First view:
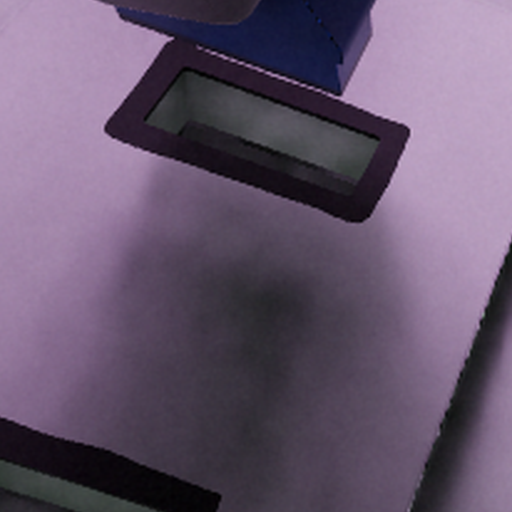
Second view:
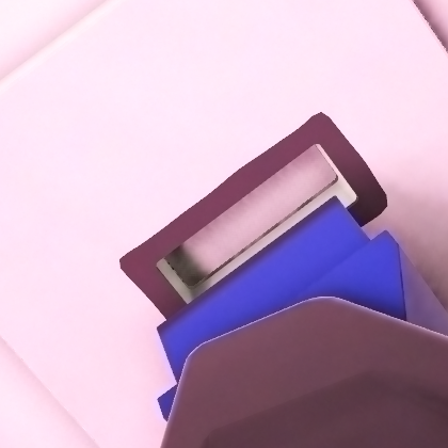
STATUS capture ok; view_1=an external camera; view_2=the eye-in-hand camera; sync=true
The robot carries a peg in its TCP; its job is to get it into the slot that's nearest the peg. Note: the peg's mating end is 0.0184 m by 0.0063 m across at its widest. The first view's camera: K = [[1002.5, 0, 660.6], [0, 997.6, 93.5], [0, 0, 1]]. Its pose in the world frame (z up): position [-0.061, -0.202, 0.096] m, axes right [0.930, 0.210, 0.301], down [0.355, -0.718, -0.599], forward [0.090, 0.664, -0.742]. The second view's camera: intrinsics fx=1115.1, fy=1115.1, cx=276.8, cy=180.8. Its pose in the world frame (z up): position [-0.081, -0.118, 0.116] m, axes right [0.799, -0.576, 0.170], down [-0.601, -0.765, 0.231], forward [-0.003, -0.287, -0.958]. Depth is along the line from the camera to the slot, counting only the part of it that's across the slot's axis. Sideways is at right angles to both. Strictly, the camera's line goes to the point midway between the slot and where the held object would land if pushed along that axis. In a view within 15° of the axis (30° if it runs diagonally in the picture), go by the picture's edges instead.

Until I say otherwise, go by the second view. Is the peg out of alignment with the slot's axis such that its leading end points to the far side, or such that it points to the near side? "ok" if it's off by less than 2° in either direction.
Near side
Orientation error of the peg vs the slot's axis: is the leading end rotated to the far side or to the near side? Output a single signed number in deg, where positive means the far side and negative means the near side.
-14.4
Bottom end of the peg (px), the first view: (249, 26)
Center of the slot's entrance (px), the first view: (266, 130)
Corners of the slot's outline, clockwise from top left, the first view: (183, 63), (383, 137), (351, 198), (139, 122)
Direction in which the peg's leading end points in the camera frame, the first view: [-0.22, 0.41, 0.89]
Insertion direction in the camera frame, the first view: [-0.30, 0.60, 0.74]
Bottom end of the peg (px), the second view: (265, 285)
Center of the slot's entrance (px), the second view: (258, 232)
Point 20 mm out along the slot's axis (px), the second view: (297, 302)
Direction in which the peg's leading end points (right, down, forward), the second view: [-0.29, -0.43, 0.86]
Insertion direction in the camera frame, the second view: [-0.17, -0.23, 0.96]
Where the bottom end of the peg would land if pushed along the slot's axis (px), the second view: (242, 240)
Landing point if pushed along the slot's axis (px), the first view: (250, 121)
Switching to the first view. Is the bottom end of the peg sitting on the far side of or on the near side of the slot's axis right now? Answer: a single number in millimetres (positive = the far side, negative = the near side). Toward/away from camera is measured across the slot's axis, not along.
1
